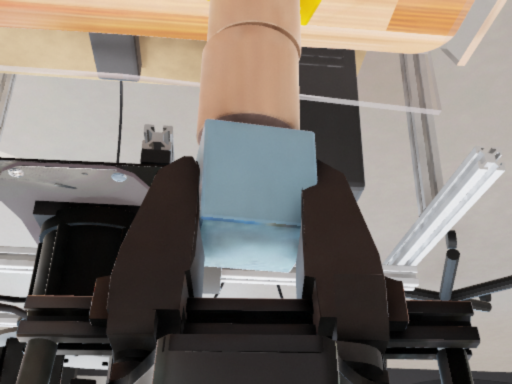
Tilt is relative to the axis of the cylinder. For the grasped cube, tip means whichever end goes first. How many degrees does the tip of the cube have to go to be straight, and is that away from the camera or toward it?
2°, toward the camera
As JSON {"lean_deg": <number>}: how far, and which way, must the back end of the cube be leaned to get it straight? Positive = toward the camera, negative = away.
{"lean_deg": -2}
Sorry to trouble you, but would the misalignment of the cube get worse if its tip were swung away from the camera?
Yes
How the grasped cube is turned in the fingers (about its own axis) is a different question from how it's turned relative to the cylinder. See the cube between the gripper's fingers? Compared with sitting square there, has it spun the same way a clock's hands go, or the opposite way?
It has spun the same way as a clock's hands, by 11°.
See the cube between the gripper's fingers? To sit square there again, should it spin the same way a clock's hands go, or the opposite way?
It should spin the opposite way to a clock's hands, by 11°.
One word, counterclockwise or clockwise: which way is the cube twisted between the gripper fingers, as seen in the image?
clockwise
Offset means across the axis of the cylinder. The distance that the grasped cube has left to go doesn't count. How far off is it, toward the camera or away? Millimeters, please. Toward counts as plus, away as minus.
-0.8 mm
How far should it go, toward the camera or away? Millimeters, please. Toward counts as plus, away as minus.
+0.8 mm
